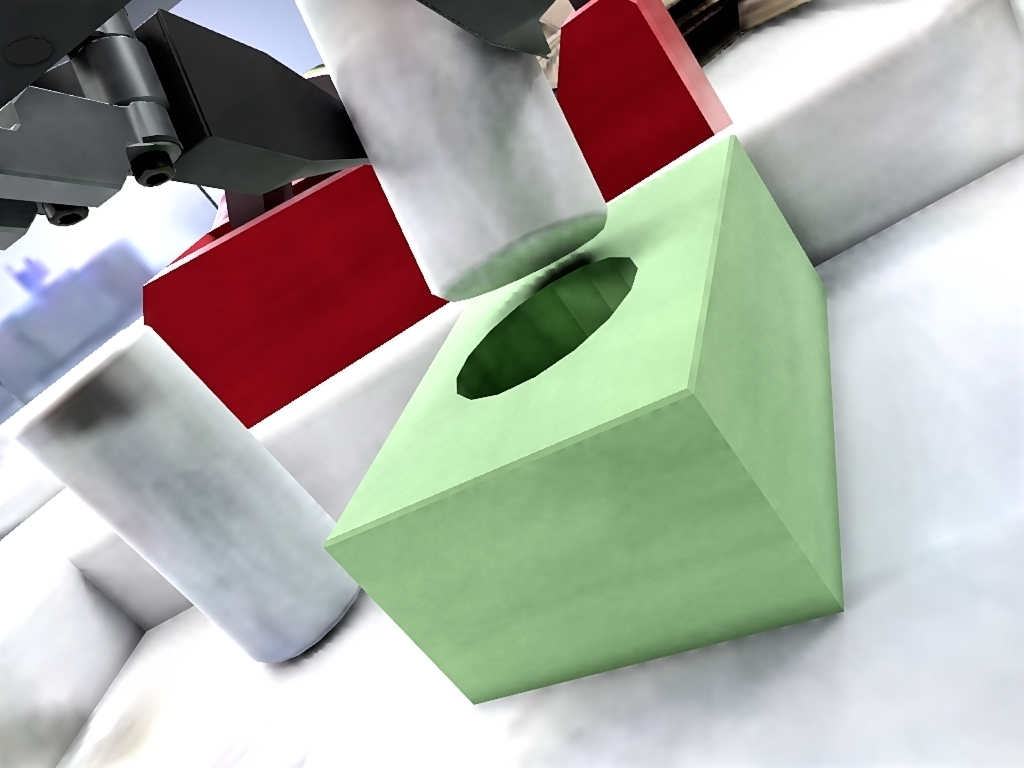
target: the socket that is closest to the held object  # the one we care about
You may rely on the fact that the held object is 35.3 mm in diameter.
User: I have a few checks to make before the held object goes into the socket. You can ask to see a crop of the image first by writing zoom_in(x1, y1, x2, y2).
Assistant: zoom_in(140, 0, 680, 540)
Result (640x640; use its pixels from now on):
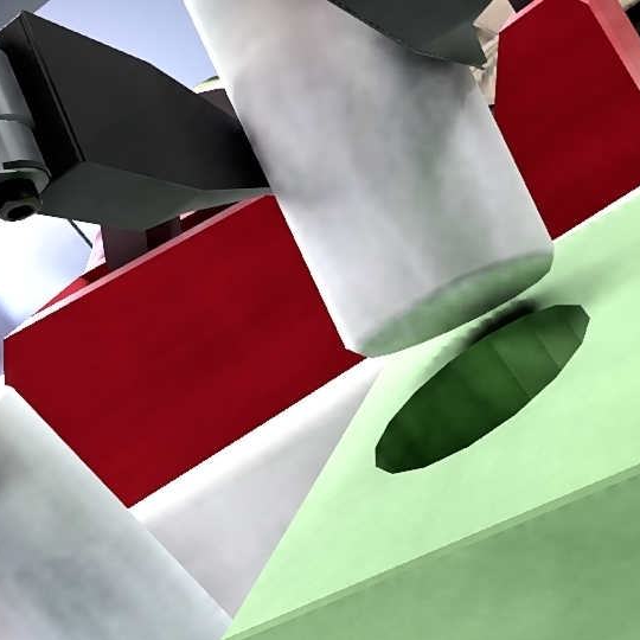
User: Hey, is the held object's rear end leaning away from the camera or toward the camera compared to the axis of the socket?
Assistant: Away
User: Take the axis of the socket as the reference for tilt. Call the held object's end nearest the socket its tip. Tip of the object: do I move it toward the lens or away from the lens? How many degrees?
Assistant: Away from the lens, 22°
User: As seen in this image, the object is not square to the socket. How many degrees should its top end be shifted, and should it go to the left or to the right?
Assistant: 11 degrees, to the left
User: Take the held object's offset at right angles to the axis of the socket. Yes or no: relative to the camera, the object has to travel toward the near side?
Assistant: Yes
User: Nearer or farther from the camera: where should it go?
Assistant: nearer
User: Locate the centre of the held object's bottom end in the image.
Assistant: (457, 313)
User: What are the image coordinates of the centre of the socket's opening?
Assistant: (478, 385)
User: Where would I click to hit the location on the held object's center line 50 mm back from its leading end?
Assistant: (322, 25)
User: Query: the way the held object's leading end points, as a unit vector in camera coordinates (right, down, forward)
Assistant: [0.42, 0.91, -0.03]
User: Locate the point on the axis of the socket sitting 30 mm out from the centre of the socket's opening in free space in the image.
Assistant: (354, 218)
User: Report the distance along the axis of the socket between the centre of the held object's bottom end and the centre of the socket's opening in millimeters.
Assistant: 7.4 mm
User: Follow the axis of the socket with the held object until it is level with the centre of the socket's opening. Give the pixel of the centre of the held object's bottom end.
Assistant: (484, 350)
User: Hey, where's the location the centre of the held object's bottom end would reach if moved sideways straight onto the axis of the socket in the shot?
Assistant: (449, 346)
